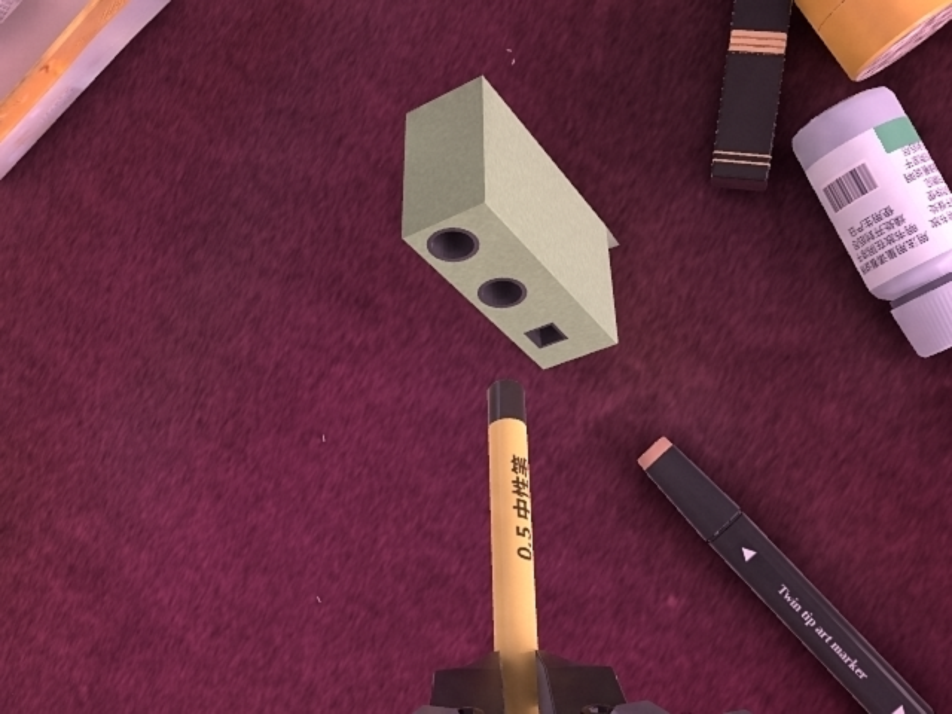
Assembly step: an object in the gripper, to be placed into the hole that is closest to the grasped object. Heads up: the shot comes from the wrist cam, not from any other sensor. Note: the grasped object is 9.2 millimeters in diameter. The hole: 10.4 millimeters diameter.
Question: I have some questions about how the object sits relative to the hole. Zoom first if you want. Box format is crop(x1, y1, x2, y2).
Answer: crop(360, 210, 690, 540)
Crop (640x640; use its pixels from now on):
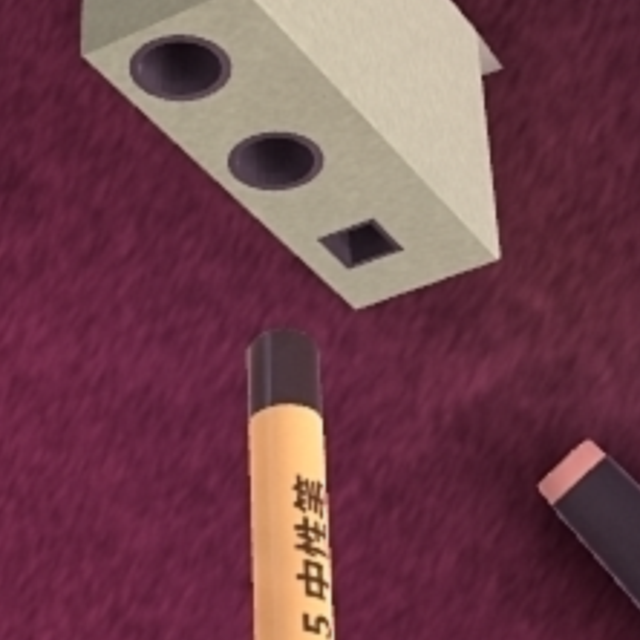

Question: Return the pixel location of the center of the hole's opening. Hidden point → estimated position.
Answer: (275, 161)

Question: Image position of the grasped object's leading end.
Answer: (282, 344)

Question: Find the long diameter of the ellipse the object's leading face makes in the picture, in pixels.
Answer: 70 px

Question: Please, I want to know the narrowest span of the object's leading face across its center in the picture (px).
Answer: 39 px

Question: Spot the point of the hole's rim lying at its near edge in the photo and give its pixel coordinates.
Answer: (275, 137)

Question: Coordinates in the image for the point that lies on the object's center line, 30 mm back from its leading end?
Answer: (290, 552)

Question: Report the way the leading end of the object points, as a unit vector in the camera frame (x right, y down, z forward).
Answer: [-0.02, -0.81, 0.58]

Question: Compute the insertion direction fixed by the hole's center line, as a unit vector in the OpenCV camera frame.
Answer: [-0.01, -0.83, 0.56]

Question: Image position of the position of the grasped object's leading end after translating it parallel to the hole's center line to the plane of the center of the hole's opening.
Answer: (277, 180)

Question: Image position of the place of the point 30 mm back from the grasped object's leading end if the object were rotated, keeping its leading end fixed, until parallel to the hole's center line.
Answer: (289, 555)

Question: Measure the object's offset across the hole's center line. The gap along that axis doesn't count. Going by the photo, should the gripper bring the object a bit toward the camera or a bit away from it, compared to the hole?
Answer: A bit toward the camera, 4 mm.

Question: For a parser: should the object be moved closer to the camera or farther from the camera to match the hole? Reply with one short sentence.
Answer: It should be moved closer to the camera.

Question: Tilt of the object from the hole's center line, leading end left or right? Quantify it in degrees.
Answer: 0 degrees

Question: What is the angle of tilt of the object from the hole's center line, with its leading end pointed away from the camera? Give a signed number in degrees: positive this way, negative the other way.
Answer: +2
